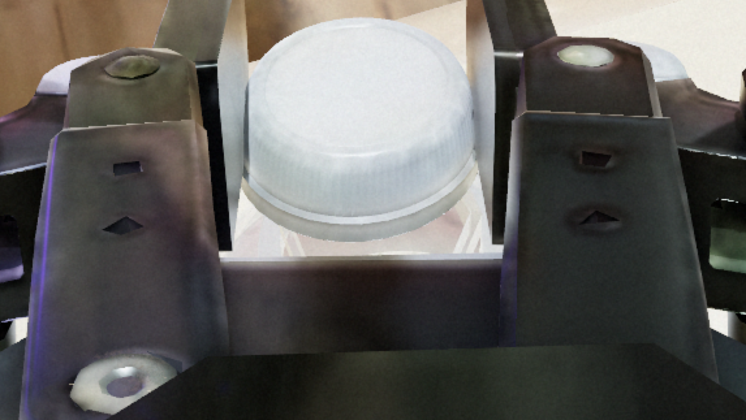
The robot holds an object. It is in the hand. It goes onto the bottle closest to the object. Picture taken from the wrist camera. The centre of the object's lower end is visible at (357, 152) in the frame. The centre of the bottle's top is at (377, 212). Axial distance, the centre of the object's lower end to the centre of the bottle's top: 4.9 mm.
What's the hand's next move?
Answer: Swing the object's upper end 3° to the left and 18° toward the viewer, pivoting on its lower end. Move the object 2 mm to the right and 6 mm toward the viewer. Then slide it straight on.
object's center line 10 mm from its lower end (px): (355, 92)
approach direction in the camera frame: [0.11, 0.51, 0.86]
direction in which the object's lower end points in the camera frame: [0.07, 0.75, 0.66]
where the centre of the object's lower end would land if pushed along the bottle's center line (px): (359, 170)
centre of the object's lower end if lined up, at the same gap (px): (376, 195)
